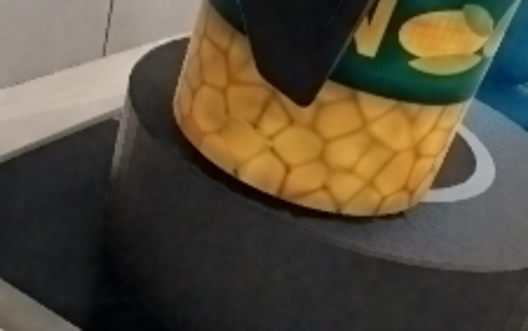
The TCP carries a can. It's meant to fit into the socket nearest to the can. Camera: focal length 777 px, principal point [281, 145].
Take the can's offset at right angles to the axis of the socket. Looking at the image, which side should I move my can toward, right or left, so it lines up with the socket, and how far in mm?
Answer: Right, 13 mm
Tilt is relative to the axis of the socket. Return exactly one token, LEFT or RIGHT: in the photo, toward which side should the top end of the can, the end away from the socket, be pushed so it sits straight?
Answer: LEFT
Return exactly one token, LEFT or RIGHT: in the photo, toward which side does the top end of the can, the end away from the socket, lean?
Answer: RIGHT
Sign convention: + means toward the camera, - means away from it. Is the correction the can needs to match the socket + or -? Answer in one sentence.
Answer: The correction is -.
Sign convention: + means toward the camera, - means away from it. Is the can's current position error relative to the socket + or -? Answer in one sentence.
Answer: The error is +.
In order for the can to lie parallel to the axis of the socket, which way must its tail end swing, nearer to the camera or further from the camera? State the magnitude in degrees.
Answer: further, 1 deg
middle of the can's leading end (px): [303, 135]
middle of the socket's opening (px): [360, 123]
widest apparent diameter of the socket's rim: 242 px
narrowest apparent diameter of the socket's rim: 94 px
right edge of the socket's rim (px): [476, 161]
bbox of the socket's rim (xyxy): [244, 71, 476, 189]
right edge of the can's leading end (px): [429, 182]
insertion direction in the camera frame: [-0.26, 0.86, 0.43]
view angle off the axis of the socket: 68 deg
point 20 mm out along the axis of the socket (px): [383, 57]
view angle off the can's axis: 64 deg
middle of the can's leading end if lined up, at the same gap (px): [364, 112]
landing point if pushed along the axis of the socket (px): [299, 147]
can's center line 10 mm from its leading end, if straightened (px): [315, 98]
